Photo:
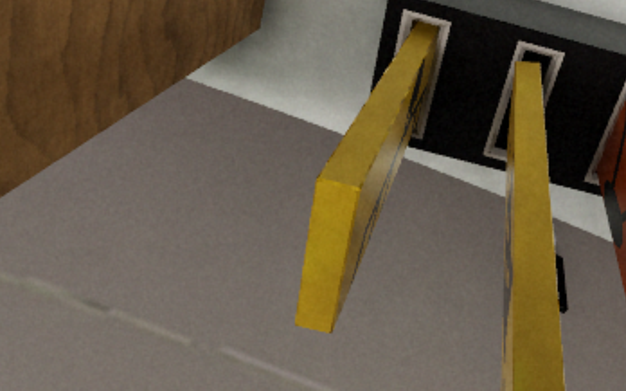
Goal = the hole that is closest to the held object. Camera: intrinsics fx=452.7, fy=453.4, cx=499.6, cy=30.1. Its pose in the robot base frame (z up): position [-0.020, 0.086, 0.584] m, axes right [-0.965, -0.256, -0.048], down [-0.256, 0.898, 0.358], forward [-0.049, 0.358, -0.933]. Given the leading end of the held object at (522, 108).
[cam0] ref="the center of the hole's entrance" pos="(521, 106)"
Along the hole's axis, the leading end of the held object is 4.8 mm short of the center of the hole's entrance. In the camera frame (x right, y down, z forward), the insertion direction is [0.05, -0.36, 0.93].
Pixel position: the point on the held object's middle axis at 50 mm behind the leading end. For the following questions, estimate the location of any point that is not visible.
(525, 274)
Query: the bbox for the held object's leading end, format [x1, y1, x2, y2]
[506, 60, 540, 151]
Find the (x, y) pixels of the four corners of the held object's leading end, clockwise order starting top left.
(514, 60), (540, 62), (529, 151), (506, 150)
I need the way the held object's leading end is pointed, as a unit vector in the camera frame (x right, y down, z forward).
[0.03, -0.51, 0.86]
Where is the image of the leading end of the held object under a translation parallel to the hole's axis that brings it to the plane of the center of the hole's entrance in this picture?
(522, 100)
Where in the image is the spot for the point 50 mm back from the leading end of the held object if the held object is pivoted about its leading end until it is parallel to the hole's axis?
(521, 244)
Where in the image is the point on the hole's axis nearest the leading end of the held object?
(521, 115)
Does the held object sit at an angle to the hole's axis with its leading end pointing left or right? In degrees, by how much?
Left, 1 degree
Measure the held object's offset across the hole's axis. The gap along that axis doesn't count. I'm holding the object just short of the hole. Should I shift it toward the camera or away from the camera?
I should shift it away from the camera.
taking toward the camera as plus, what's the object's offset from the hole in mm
+2.1 mm
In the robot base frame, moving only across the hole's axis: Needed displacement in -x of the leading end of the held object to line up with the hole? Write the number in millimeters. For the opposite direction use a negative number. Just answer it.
0.4
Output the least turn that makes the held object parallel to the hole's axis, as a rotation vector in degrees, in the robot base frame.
[9, 3, 0]
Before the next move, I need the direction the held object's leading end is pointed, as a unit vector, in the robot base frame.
[0.06, -0.16, -0.99]
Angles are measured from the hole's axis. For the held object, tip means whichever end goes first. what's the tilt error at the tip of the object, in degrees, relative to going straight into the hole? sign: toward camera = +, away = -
+10°
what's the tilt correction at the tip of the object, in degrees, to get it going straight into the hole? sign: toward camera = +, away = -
-10°
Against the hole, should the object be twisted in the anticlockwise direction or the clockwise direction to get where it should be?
clockwise
